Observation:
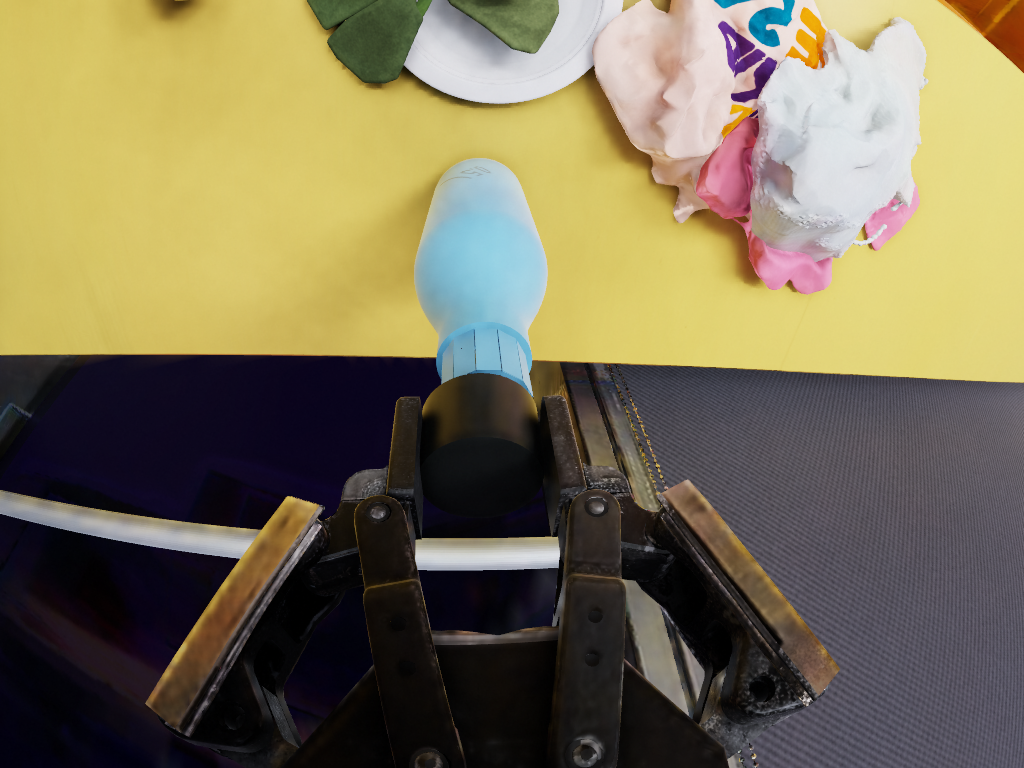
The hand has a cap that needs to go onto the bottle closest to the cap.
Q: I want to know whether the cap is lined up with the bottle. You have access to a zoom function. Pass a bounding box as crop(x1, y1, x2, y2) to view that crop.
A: crop(370, 330, 600, 560)
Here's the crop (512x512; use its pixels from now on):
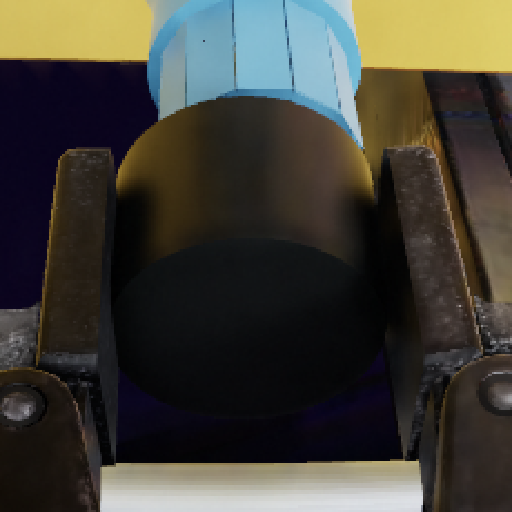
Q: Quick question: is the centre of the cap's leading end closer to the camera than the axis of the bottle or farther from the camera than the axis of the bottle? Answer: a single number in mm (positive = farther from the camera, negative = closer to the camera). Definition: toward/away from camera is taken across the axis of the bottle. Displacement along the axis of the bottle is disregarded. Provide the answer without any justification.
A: -2
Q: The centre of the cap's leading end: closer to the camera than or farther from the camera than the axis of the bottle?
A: Closer
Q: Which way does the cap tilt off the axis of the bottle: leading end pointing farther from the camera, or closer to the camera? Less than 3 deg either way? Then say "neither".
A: neither
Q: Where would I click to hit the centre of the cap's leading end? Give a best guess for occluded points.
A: [243, 197]
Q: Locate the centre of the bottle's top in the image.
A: [260, 172]
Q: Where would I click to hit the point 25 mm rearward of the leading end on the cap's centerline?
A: [249, 327]
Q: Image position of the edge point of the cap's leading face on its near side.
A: [236, 94]
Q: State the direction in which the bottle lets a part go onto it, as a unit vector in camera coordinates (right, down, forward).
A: [-0.09, -0.62, 0.78]
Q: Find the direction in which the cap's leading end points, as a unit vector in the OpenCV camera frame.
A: [-0.08, -0.62, 0.78]
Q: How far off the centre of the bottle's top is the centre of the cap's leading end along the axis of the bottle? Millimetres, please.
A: 8 mm
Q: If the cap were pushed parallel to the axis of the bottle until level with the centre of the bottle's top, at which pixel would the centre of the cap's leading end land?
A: [241, 163]
